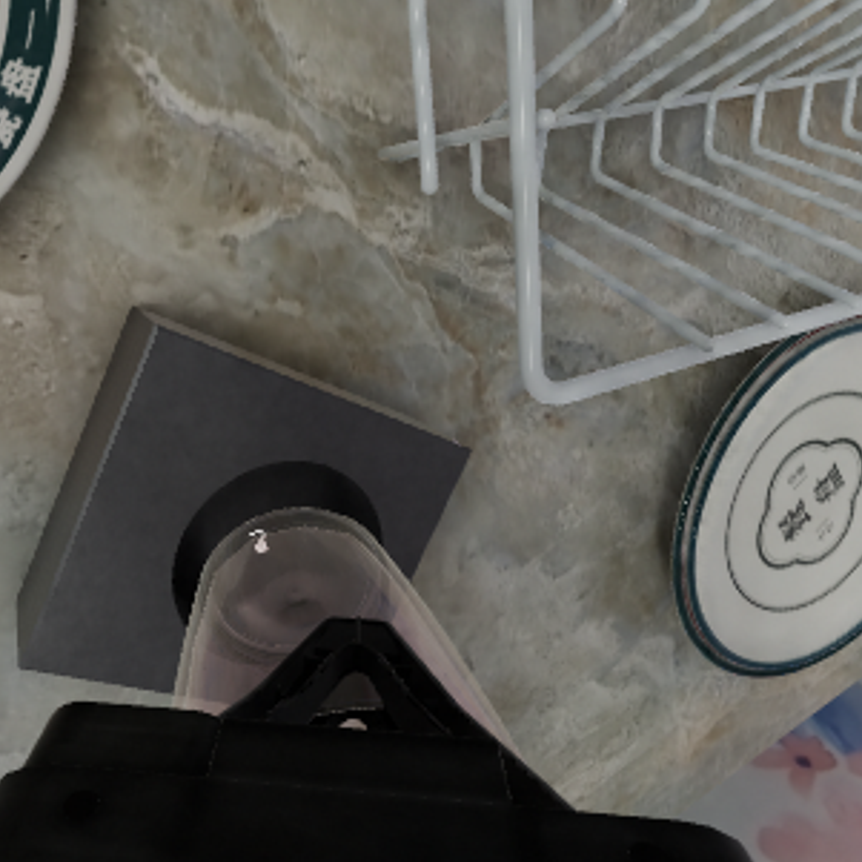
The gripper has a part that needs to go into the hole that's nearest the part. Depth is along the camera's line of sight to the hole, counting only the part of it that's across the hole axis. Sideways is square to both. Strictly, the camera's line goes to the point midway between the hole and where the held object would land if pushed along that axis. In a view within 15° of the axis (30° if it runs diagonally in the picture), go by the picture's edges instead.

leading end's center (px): (294, 586)
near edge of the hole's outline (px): (221, 486)
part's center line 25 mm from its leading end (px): (305, 639)
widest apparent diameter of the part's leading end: 189 px
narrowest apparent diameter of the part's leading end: 151 px
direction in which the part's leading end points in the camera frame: [-0.12, -0.44, 0.89]
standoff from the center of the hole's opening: 7.6 mm
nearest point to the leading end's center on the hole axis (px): (290, 577)
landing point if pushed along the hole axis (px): (286, 575)

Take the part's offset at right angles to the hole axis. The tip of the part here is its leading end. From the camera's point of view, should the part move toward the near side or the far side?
Toward the near side.

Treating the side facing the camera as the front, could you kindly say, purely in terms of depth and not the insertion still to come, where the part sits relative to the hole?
Behind it

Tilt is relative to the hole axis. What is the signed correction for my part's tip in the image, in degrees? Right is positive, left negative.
-16°

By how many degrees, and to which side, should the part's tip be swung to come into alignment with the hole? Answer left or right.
16 degrees, left
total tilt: 16 degrees
